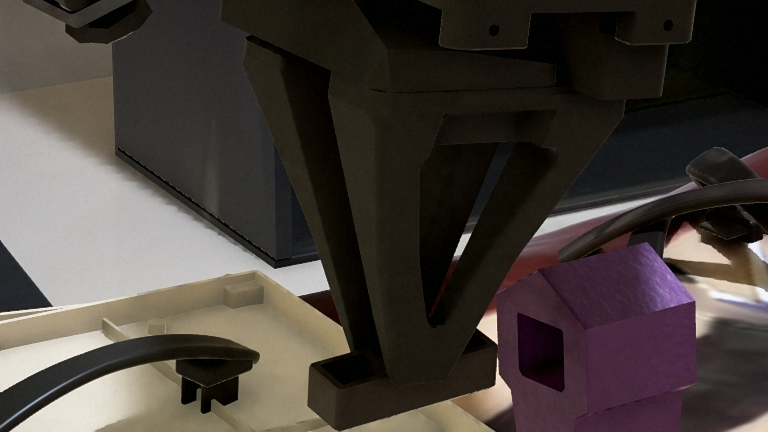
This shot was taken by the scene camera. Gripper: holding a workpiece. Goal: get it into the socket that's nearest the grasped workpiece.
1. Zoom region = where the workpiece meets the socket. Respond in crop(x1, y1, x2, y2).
crop(290, 52, 670, 432)
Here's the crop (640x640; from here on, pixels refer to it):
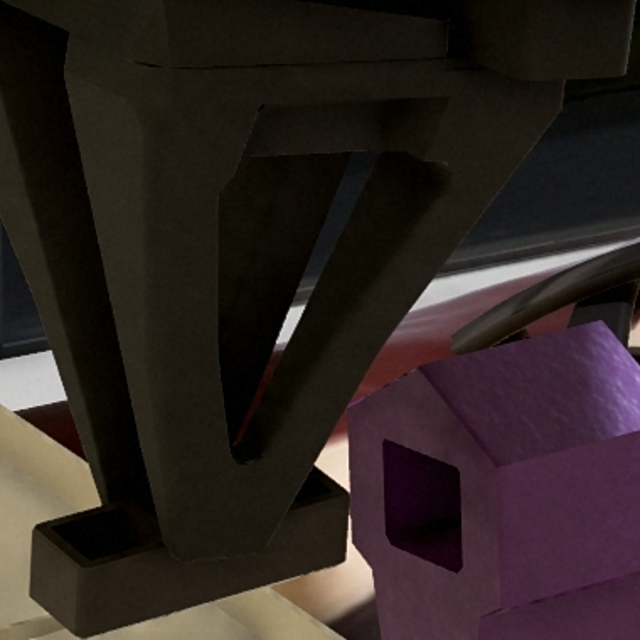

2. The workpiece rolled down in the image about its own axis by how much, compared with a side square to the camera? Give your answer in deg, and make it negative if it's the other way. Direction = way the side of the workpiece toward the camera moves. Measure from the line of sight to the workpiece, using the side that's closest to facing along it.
35

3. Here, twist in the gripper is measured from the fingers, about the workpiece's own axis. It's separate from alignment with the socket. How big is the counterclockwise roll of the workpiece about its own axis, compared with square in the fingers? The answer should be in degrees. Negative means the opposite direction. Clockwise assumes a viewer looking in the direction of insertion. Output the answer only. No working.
-8

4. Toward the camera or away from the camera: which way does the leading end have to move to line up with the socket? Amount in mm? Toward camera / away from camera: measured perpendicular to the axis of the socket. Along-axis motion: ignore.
1.1 mm toward

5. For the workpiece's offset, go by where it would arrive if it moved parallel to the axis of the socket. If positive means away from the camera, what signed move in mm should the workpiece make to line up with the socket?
-1.1 mm

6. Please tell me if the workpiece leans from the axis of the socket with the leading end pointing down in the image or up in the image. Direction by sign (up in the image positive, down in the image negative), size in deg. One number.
1

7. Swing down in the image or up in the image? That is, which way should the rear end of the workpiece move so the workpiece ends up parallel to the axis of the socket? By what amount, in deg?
1° up

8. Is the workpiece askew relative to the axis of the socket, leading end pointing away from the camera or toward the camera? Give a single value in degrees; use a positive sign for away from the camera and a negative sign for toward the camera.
-1

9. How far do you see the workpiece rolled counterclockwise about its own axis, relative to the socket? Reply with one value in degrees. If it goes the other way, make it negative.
-12

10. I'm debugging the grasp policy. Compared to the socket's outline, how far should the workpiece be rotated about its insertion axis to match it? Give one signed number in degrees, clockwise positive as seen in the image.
-12°
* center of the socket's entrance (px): (422, 506)
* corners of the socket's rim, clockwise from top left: (382, 437), (460, 468), (462, 576), (385, 542)
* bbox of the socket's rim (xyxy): [382, 437, 462, 576]
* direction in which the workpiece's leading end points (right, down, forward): [0.84, -0.21, 0.50]
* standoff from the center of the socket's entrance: 15.1 mm
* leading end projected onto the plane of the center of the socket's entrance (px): (411, 484)
